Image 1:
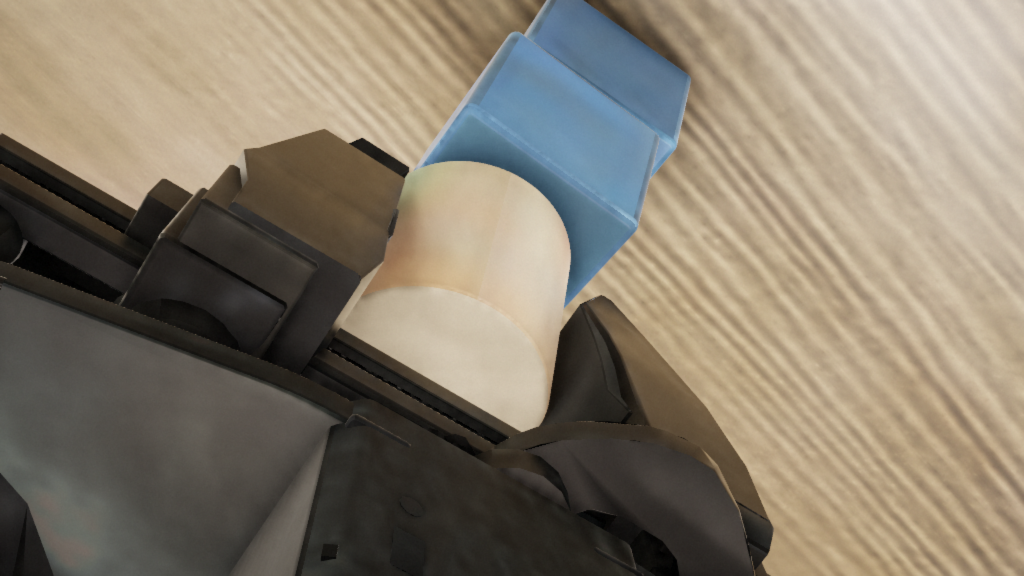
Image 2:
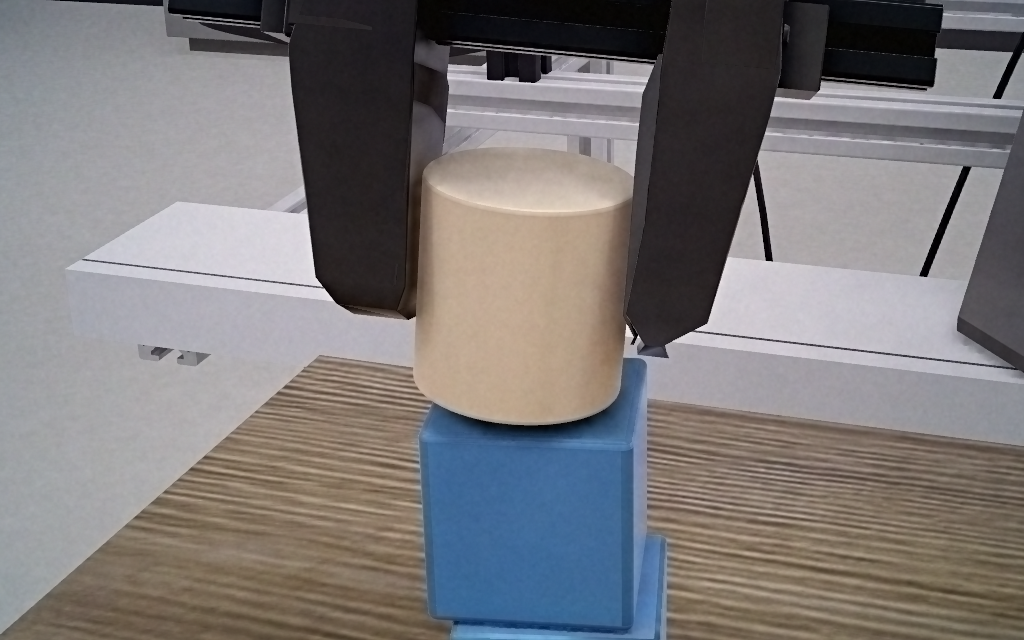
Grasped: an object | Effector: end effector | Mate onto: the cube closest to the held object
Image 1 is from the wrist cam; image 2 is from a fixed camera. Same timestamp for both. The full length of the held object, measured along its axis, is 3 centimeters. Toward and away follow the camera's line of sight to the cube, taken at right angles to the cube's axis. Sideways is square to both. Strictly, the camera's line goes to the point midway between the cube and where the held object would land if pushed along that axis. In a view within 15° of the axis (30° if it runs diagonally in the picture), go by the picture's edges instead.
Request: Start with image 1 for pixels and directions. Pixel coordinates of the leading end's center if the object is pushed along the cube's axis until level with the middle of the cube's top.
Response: (474, 238)
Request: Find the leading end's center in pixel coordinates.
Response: (469, 249)
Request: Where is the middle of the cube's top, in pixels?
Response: (499, 234)
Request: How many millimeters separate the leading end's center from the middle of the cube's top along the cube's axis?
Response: 3.0 mm
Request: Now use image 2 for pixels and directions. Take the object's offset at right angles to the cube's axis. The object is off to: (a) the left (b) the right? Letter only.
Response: a
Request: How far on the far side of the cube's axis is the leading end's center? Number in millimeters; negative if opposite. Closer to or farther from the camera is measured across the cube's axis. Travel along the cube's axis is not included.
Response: -2.5
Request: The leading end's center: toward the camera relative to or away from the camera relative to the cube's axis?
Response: toward
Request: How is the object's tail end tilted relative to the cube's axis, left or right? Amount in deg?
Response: 5.4° right
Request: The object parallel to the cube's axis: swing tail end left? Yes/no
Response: yes
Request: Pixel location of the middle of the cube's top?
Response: (537, 393)
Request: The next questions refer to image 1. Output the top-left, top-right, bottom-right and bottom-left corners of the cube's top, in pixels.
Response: (467, 100), (642, 228), (527, 351), (366, 240)
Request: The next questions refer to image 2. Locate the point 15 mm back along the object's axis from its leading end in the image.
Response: (523, 281)
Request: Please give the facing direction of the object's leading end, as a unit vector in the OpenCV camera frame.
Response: [-0.06, 0.93, 0.37]
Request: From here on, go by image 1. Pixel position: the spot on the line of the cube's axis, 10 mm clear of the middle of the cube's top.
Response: (482, 271)
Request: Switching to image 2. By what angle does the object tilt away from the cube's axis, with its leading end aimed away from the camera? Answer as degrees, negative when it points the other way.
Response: -0.8
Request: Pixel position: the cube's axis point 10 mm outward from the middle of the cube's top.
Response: (535, 328)
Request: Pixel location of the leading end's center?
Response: (516, 381)
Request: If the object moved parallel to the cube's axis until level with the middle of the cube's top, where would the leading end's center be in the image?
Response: (517, 401)
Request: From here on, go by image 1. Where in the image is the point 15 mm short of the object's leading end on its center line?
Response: (451, 311)
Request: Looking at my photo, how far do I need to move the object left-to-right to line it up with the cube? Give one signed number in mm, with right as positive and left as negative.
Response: +2.9 mm
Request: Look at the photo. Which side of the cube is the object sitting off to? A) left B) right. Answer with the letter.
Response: A
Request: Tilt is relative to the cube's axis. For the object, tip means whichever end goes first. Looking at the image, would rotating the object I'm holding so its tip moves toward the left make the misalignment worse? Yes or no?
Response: Yes
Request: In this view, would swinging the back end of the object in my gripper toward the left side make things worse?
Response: No
